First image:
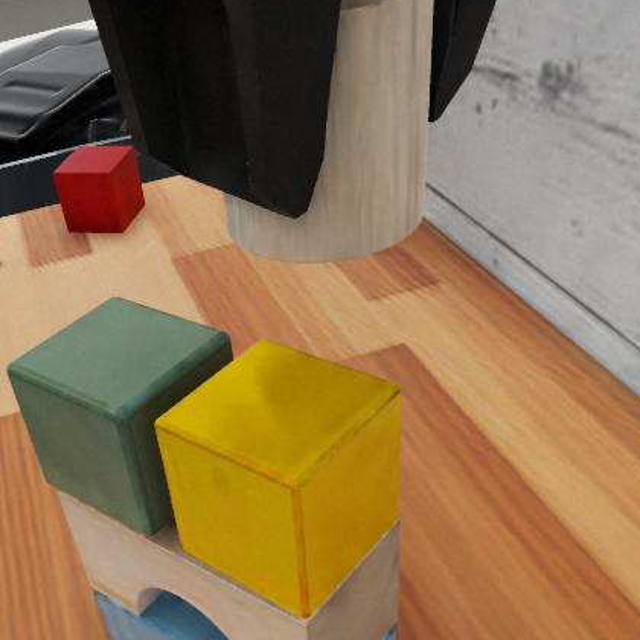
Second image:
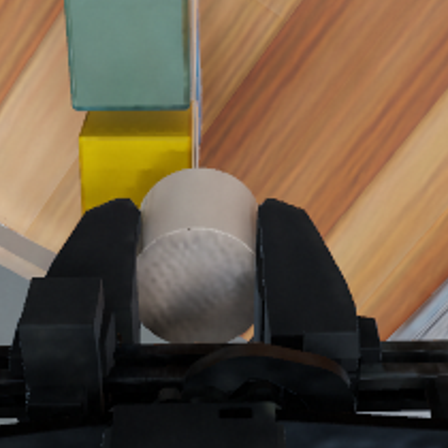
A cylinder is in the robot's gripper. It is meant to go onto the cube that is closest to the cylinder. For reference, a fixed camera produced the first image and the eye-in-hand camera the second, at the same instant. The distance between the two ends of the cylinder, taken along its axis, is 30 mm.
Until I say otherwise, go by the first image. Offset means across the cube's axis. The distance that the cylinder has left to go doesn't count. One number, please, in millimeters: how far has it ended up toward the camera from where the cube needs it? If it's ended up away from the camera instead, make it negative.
-14.0 mm

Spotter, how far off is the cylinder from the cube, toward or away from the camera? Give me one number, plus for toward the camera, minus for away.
-14.0 mm

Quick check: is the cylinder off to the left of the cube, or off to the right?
It's off to the right.

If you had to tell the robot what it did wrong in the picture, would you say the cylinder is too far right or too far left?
I'd say it's too far right.

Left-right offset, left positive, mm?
-8.9 mm
